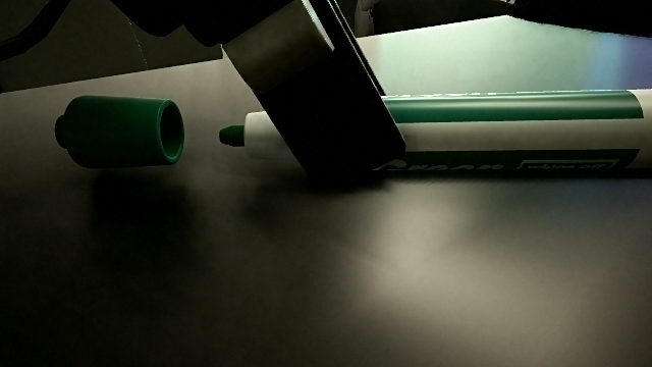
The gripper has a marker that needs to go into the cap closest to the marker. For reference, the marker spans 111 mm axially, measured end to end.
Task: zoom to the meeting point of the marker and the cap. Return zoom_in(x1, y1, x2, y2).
zoom_in(150, 40, 340, 230)
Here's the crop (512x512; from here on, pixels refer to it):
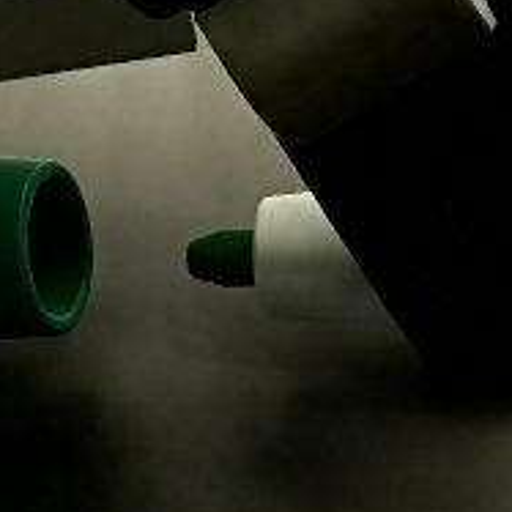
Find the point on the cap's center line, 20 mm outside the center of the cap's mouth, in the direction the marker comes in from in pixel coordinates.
[279, 245]
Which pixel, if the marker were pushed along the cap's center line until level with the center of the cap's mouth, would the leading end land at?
[74, 260]
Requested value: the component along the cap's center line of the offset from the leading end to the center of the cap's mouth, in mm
11 mm
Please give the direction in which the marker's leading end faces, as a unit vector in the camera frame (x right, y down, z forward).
[-1.00, 0.01, 0.06]
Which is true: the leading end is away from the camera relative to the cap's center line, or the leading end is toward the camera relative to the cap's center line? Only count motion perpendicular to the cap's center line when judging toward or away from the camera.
Away
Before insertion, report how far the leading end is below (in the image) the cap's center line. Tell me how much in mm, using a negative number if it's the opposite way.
+1
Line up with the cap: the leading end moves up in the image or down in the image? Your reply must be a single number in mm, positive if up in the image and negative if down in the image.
+1
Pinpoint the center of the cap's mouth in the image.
[59, 247]
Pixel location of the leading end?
[190, 259]
